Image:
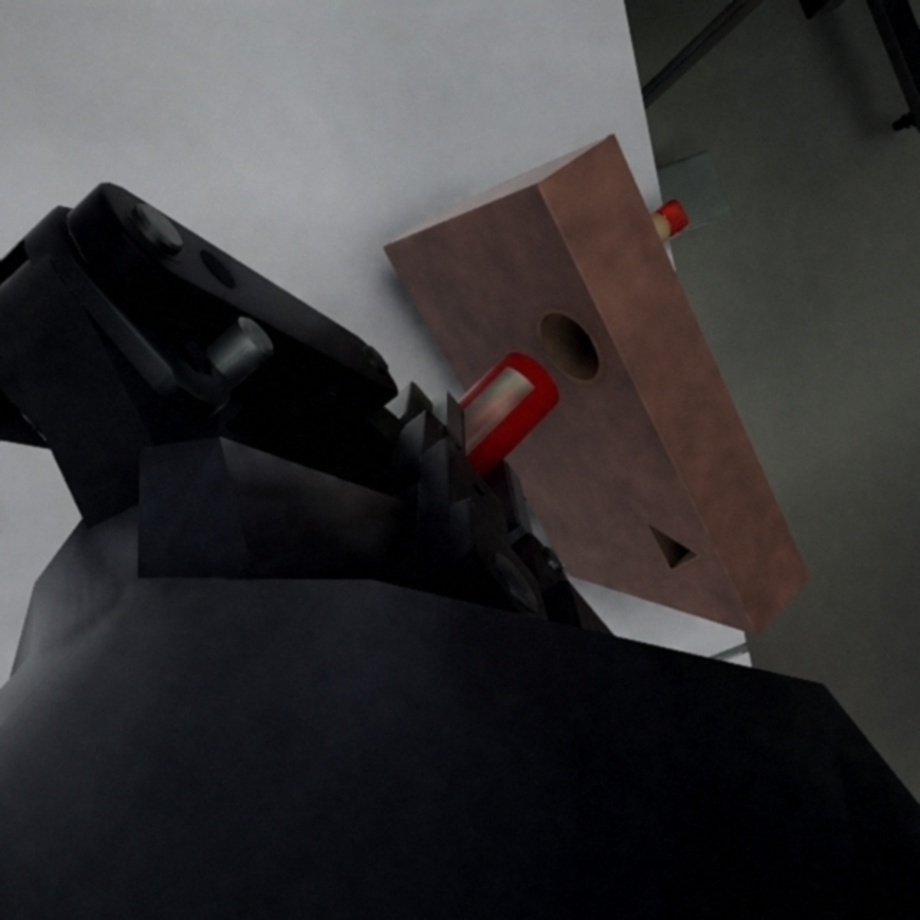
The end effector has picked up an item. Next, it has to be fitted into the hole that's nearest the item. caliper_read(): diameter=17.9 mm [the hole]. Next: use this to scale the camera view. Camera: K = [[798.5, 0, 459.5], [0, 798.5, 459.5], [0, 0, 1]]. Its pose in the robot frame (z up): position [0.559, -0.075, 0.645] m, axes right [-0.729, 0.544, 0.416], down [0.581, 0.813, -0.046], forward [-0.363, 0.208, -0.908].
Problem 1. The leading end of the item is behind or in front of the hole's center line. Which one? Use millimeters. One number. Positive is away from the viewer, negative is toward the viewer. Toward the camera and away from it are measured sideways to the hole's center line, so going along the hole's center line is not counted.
2.2

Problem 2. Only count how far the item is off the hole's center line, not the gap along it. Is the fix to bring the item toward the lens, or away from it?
Toward the lens, 2.2 mm.

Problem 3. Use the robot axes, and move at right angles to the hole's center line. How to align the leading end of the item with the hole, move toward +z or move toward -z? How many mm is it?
+z, 2.1 mm

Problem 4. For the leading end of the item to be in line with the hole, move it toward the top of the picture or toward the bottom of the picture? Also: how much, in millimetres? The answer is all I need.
Up, 0.5 mm

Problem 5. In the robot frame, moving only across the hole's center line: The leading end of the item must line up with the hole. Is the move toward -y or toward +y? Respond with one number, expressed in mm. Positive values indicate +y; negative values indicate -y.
-1.0

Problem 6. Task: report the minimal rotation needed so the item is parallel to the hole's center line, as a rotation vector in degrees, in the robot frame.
[0, 0, -6]

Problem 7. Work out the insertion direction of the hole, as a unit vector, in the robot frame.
[-1.00, 0.00, 0.00]

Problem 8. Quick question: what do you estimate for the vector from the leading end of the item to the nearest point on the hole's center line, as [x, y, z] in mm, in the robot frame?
[0.0, -1.0, 2.1]

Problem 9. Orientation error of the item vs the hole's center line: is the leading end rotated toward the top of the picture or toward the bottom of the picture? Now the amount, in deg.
Up, 6 degrees

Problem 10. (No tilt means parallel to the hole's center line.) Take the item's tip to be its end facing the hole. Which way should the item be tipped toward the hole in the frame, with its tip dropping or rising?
dropping
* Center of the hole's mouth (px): x=569, y=347
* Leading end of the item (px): x=531, y=379
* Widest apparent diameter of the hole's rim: 78 px
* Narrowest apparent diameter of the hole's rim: 43 px
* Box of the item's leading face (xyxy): [504, 351, 559, 406]
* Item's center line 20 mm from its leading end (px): x=474, y=437
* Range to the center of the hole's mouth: 18.7 cm
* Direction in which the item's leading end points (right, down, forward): [0.66, -0.67, 0.34]
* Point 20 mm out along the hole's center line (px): x=507, y=395
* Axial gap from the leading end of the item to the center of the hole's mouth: 11.6 mm
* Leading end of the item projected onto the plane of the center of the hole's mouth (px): x=566, y=352
